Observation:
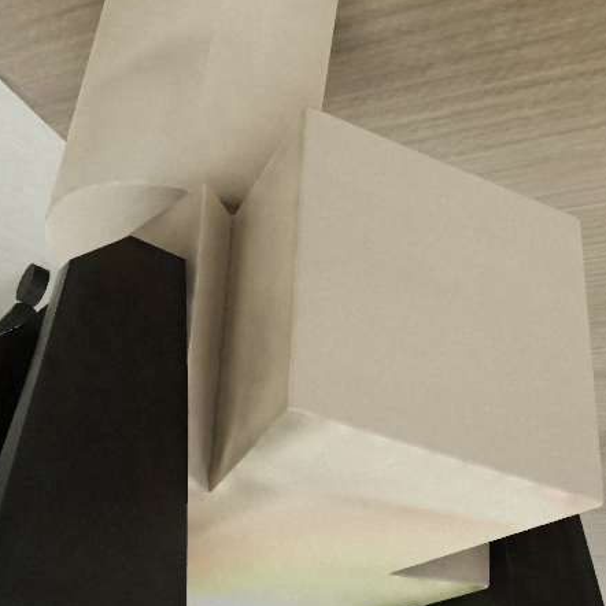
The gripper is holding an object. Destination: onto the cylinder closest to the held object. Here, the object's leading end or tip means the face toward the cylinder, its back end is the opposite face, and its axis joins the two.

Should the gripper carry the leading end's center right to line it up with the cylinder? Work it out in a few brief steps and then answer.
Leading end at (292, 299), cylinder at (169, 256)
Gap along the axis ≈ 3.8 mm
Pushed straight on, it lands at (297, 270)
Its miss has a component of 128.0 px right
Scale that way ≈ 8.81 px/mm
Offset = 128.0 / 8.81 = 14.5 mm
So: No
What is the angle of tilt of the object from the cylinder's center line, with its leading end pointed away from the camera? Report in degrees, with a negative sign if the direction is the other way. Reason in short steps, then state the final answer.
Leading end at (292, 299)
20 mm back along its center line: (283, 467)
If it were straight, that would be at (267, 467)
The difference has a component of 1.7 px closer to the camera
At about 3.6 px/mm, that's 1.7 / 3.6 = 0.5 mm
Its back end leans asin(0.5 / 20) = 1° that way, so its leading end points farther from the camera
So: +1
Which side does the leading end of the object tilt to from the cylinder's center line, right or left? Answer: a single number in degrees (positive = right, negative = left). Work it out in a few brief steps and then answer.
Leading end at (292, 299)
20 mm back along its center line: (283, 467)
If it were straight, that would be at (267, 467)
The difference has a component of 15.6 px right
At about 9.69 px/mm, that's 15.6 / 9.69 = 1.6 mm
Its back end leans asin(1.6 / 20) = 5° that way, so its leading end points left
So: -5
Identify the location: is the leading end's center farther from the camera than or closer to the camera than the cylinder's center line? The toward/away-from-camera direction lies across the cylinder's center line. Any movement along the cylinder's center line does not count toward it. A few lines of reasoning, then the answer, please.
Leading end at (292, 299), cylinder at (169, 256)
Gap along the axis ≈ 3.8 mm
Pushed straight on, it lands at (297, 270)
Its miss has a component of 9.5 px closer to the camera
Scale that way ≈ 4.39 px/mm
Offset = 9.5 / 4.39 = 2.2 mm
So: Closer
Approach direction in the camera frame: [0.15, -0.85, 0.51]
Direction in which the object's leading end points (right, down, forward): [0.06, -0.85, 0.53]
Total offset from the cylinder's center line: 14.7 mm
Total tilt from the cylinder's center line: 5 degrees
